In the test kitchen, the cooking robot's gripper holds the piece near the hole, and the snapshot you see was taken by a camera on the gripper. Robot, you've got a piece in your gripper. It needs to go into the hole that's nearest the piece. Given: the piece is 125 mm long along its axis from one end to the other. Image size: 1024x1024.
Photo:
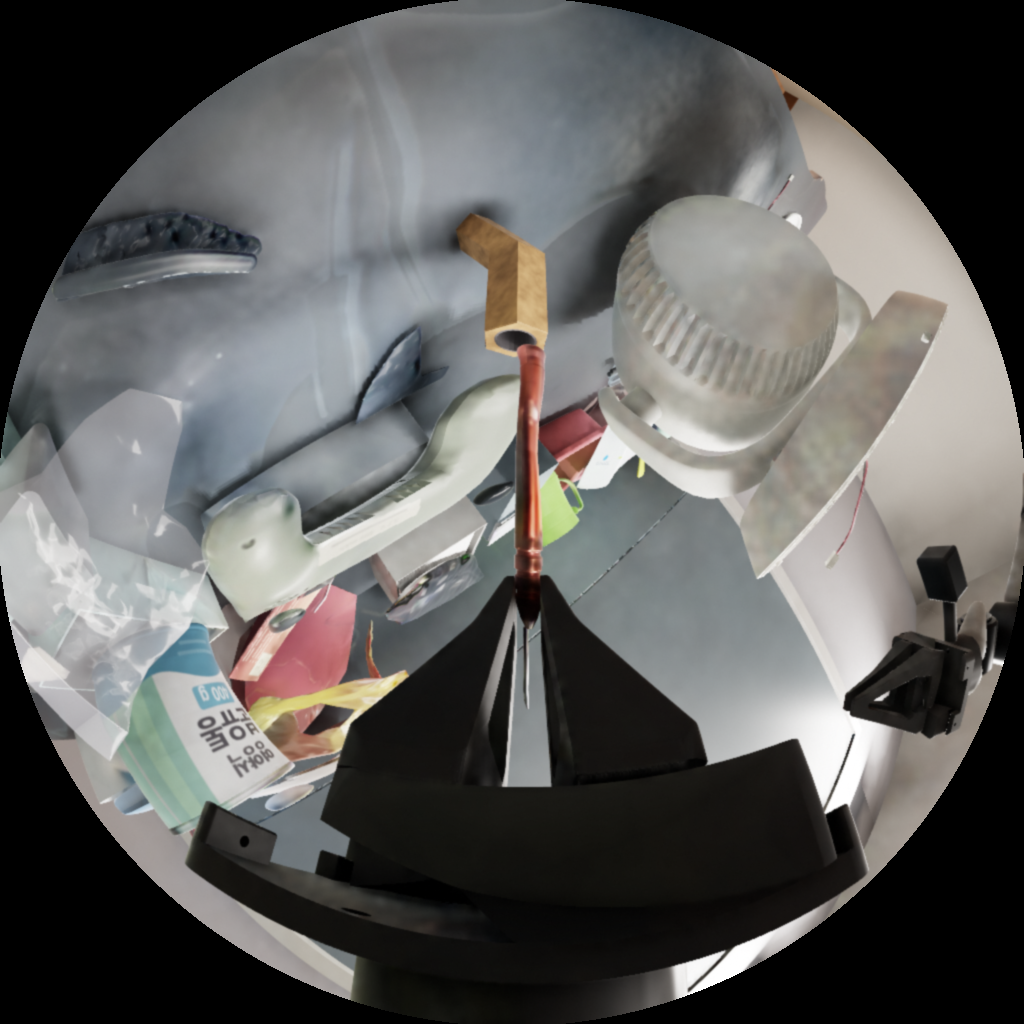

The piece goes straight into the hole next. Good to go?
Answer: No. Shift the piece 6 mm left and 2 mm towards the camera. Then push it straight in.
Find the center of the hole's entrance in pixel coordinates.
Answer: (515, 341)
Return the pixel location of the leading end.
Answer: (530, 350)
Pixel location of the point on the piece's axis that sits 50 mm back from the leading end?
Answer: (529, 488)
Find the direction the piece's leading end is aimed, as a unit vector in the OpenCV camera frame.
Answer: [0.02, -1.00, 0.06]
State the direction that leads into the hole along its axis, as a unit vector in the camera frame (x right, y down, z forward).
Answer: [0.02, -1.00, 0.06]
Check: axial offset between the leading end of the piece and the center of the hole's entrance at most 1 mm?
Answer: no
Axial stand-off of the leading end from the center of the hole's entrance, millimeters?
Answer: 3 mm
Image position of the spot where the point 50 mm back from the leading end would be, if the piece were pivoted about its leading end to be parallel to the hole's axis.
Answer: (530, 488)
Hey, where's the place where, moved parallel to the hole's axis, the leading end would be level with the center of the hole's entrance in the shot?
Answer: (530, 343)
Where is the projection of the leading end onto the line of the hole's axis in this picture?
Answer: (515, 347)
